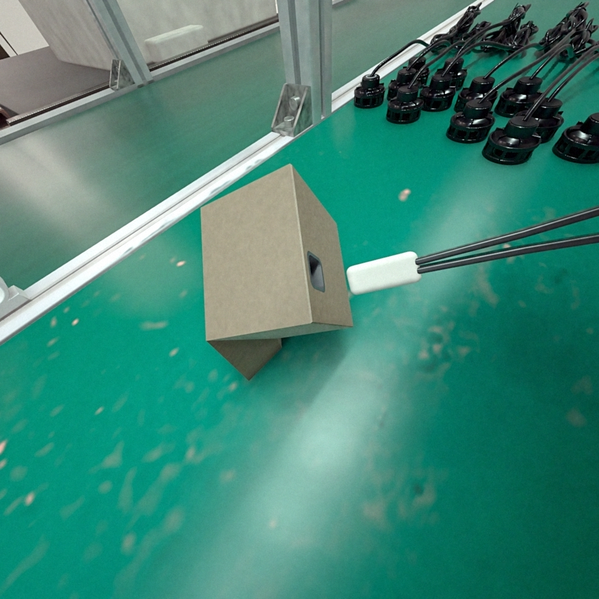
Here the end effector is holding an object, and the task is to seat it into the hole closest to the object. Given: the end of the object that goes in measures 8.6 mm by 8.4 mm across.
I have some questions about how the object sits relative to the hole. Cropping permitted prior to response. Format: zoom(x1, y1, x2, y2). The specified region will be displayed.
zoom(260, 160, 470, 370)
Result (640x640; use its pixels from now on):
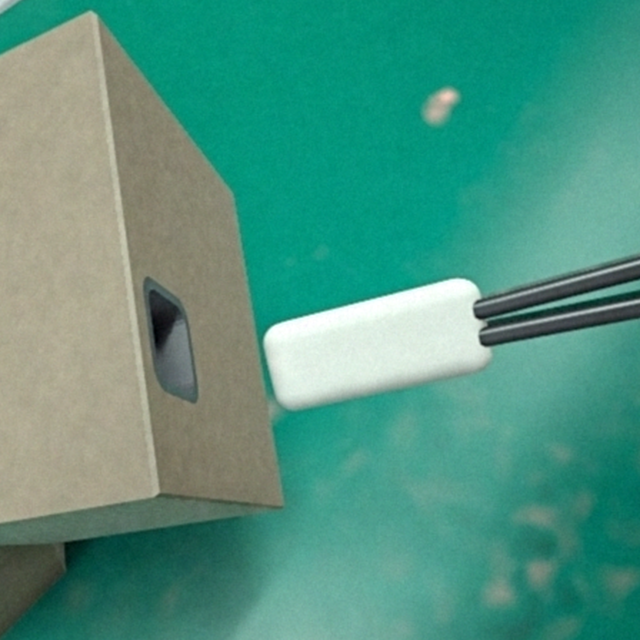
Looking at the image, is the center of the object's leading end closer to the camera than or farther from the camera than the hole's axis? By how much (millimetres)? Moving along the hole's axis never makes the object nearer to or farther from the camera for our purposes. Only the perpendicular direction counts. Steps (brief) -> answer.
Leading end at [274, 368], hole at [172, 342]
Gap along the axis ≈ 11.2 mm
Pushed straight in, it lands at [171, 392]
Its miss has a component of 12.2 px closer to the camera
Scale that way ≈ 3.13 px/mm
Offset = 12.2 / 3.13 = 3.9 mm
Answer: closer, 3.9 mm
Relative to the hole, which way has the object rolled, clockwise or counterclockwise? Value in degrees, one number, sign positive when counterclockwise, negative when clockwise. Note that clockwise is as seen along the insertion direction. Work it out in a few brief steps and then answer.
Across its leading end, its midline runs from [265, 327] to [284, 408]
Matched to the hole, that would run from [268, 328] to [281, 408]
So it's rolled about 18° counterclockwise
Answer: +18
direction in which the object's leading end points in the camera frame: [-0.89, 0.19, 0.41]
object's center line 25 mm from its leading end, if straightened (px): [560, 302]
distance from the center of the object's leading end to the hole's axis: 6.5 mm
